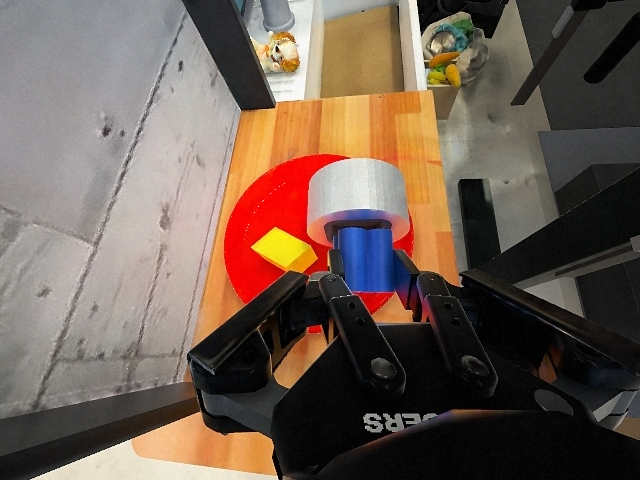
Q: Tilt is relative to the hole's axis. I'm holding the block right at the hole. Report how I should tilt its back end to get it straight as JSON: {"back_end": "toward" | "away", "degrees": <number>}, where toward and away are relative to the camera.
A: {"back_end": "toward", "degrees": 9}
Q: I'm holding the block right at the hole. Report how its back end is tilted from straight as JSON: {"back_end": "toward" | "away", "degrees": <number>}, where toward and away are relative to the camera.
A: {"back_end": "away", "degrees": 9}
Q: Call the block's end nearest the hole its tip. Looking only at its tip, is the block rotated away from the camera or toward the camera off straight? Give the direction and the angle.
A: Toward the camera, 9°
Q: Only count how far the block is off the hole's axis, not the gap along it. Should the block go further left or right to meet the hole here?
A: left
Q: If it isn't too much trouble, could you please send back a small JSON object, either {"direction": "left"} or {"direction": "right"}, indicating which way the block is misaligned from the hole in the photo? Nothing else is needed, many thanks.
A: {"direction": "right"}
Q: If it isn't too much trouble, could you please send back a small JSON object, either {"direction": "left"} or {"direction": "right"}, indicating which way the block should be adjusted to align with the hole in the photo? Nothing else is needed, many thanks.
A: {"direction": "left"}
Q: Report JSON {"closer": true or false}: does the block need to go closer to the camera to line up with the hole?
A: {"closer": false}
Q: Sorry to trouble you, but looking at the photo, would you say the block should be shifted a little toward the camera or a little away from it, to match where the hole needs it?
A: away
